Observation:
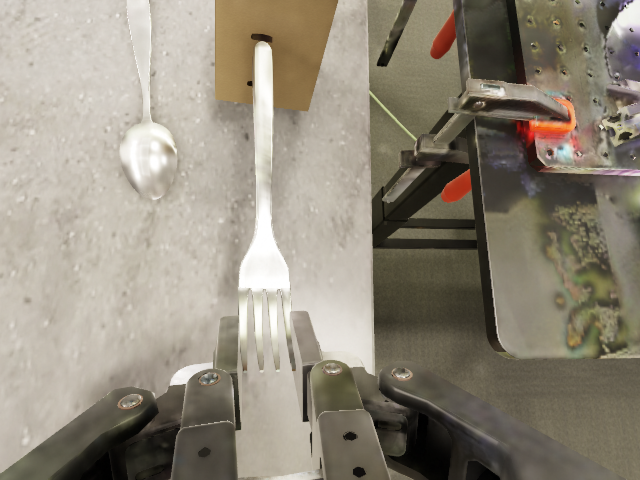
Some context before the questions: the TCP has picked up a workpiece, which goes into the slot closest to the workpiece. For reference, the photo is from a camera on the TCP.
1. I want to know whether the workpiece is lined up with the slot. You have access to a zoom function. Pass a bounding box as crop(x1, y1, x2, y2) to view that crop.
crop(200, 10, 300, 110)
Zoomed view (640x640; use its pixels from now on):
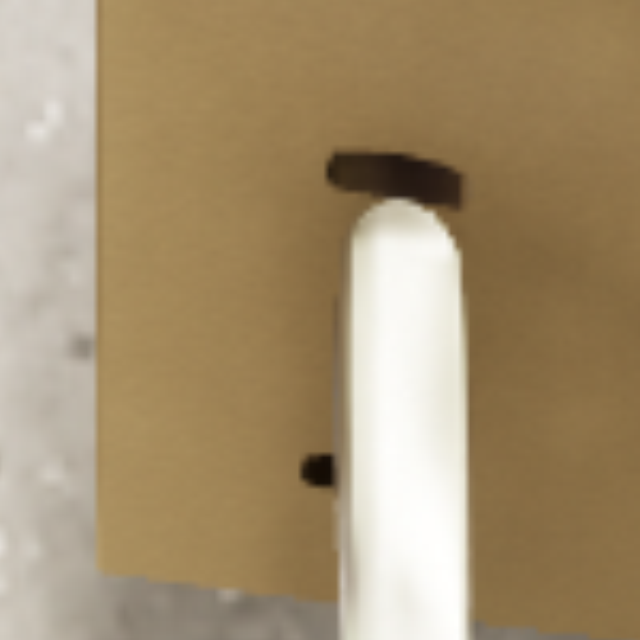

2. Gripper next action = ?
Move the workpiece 1.5 mm to the far side. Then slide it straight in.

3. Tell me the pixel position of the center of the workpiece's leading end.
(401, 210)

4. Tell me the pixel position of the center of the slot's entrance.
(399, 177)

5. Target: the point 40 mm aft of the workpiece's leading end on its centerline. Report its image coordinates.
(405, 533)

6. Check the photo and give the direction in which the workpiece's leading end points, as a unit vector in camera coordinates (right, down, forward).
[-0.07, -0.89, 0.46]

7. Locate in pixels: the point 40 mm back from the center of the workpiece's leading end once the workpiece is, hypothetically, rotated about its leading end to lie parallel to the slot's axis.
(394, 536)

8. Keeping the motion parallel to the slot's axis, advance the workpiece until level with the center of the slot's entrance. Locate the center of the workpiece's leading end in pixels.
(402, 162)

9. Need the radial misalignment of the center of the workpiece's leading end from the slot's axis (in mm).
1.6 mm
